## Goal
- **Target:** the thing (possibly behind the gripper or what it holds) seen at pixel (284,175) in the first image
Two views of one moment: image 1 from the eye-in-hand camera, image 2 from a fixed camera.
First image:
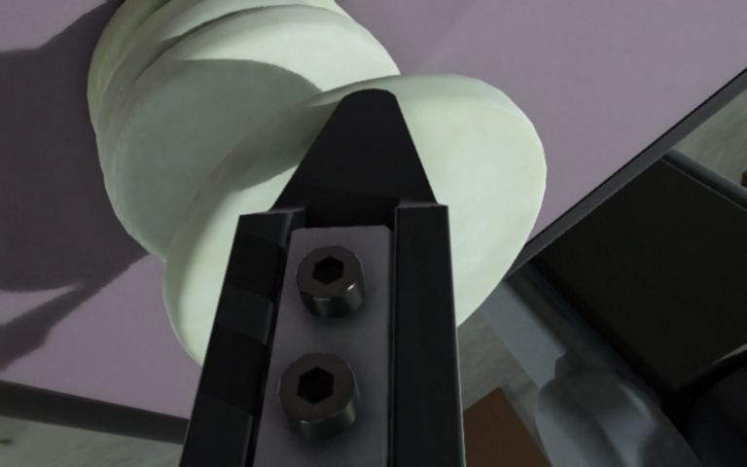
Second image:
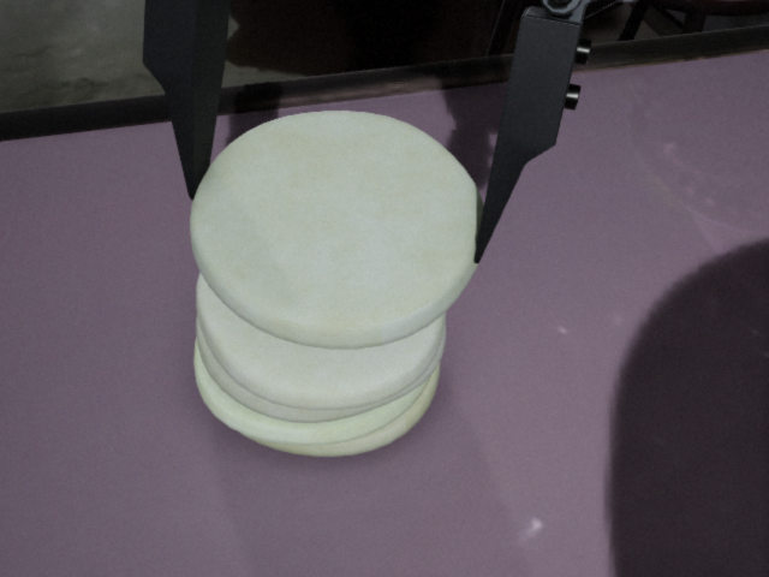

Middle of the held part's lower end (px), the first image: x=362, y=241
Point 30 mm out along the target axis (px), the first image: x=330, y=265
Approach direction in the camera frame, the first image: [-0.41, -0.67, 0.62]
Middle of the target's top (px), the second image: x=323, y=287
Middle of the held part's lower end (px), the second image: x=338, y=230
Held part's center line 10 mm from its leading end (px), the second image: x=338, y=202
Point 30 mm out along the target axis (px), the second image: x=322, y=214
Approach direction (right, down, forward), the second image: [-0.04, 0.64, 0.77]
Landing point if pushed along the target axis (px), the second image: x=338, y=309
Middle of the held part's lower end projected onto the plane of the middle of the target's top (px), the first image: x=306, y=145
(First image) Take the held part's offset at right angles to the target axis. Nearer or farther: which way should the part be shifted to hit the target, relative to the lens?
Farther
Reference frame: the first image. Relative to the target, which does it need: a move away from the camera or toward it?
away
